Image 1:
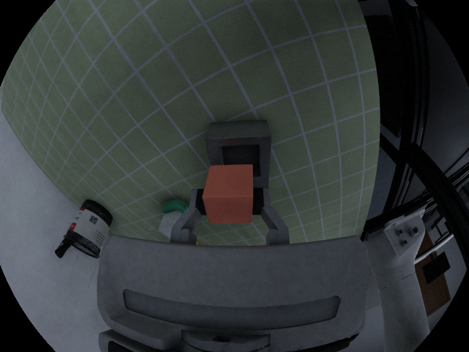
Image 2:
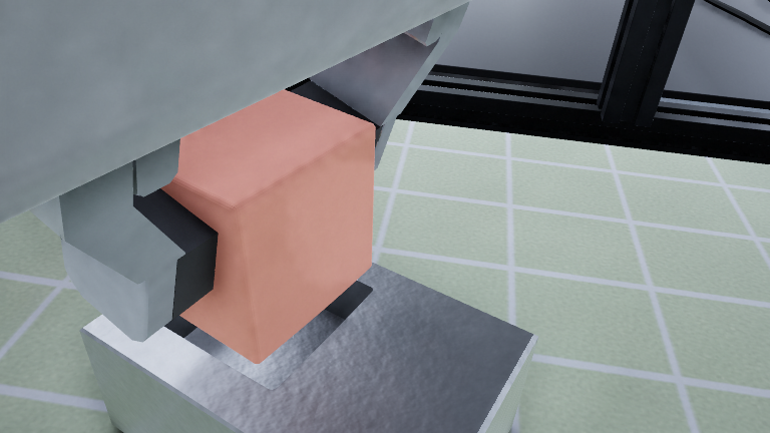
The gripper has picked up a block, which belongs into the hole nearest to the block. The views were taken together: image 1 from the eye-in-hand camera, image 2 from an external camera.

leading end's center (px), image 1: (232, 180)
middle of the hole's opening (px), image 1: (241, 162)
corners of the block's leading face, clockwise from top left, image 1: (209, 164), (252, 164), (251, 193), (215, 193)
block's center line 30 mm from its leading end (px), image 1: (230, 208)
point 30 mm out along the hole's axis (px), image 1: (241, 185)
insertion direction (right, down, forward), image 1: [0.03, -0.67, 0.74]
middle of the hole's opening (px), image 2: (263, 301)
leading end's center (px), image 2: (253, 273)
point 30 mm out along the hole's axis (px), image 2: (254, 193)
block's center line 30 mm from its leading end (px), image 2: (242, 143)
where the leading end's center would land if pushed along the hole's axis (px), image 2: (259, 332)
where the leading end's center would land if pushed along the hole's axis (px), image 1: (232, 167)
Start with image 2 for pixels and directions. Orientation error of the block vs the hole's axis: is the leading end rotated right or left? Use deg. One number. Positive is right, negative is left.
0
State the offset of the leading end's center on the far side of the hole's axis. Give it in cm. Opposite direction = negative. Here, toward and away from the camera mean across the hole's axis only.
-0.96
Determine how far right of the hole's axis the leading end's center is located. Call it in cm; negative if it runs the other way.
-0.17
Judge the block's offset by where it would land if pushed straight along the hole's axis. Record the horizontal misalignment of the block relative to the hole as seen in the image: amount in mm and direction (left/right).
1.7 mm left
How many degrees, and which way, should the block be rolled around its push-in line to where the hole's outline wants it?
2° counterclockwise.
